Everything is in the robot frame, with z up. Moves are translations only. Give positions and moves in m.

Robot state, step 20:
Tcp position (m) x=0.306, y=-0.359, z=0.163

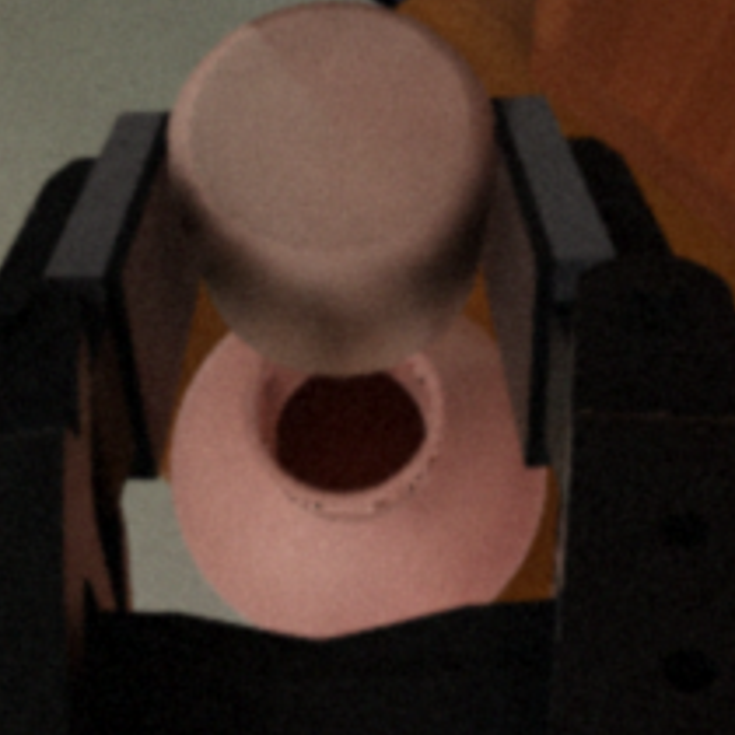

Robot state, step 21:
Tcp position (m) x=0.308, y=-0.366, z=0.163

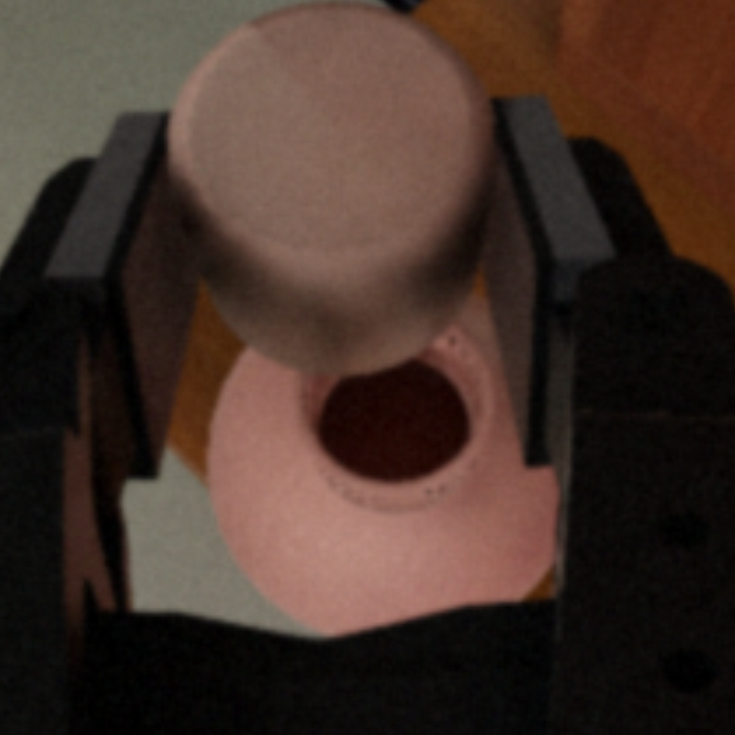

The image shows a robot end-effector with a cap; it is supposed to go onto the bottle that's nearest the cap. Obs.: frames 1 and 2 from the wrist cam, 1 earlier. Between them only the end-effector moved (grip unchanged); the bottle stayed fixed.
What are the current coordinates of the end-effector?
x=0.308, y=-0.366, z=0.163
